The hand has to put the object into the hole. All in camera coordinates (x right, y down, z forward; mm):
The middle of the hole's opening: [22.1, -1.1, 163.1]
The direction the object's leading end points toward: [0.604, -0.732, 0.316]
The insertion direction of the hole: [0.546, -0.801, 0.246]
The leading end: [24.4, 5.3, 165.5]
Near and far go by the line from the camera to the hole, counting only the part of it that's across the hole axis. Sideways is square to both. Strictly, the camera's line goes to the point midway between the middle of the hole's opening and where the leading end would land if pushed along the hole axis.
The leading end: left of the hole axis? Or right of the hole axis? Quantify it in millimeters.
right, 5.0 mm

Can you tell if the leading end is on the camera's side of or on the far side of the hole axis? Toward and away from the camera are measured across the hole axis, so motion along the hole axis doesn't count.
far side

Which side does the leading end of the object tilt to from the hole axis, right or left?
right

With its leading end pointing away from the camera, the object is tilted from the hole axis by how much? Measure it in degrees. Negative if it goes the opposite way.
5
